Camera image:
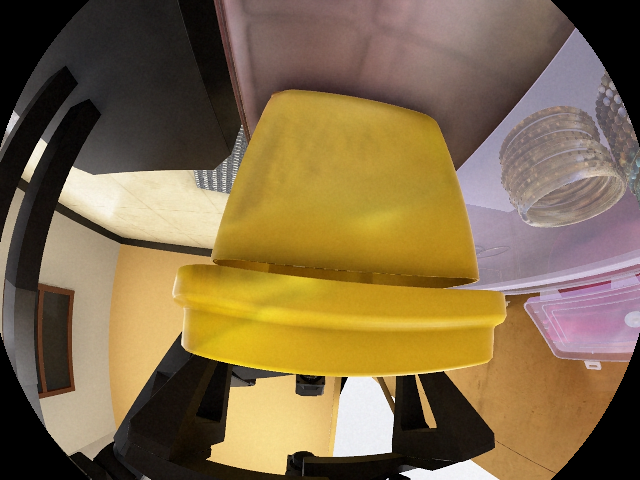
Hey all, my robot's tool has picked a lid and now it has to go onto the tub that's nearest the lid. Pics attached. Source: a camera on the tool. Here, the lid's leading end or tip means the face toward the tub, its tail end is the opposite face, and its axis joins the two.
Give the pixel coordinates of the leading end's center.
(325, 328)
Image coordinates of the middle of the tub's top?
(330, 290)
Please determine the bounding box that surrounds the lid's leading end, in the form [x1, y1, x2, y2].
[152, 247, 524, 342]
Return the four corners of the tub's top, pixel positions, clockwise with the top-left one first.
(191, 251), (496, 276), (371, 298), (264, 290)
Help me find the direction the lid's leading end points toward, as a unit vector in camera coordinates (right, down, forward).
[0.08, -0.86, 0.50]
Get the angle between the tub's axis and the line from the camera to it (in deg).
85.5
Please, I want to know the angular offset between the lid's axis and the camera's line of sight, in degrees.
82.1
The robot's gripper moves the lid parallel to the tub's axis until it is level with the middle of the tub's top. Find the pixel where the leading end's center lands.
(328, 288)
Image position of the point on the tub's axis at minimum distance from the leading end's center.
(328, 327)
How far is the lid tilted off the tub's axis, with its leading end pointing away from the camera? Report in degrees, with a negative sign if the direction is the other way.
13.0
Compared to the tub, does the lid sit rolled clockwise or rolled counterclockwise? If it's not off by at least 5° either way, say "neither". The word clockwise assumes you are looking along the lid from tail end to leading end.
neither
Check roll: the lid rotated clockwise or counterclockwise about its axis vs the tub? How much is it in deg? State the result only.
0.8° clockwise
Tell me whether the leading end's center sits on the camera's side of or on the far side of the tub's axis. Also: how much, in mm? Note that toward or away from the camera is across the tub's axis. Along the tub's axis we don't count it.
Can't tell exactly from this view: probably between 21.0 mm to the camera's side and 5.0 mm to the far side. A closer look or another angle would help.
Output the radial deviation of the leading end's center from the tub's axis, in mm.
8.3
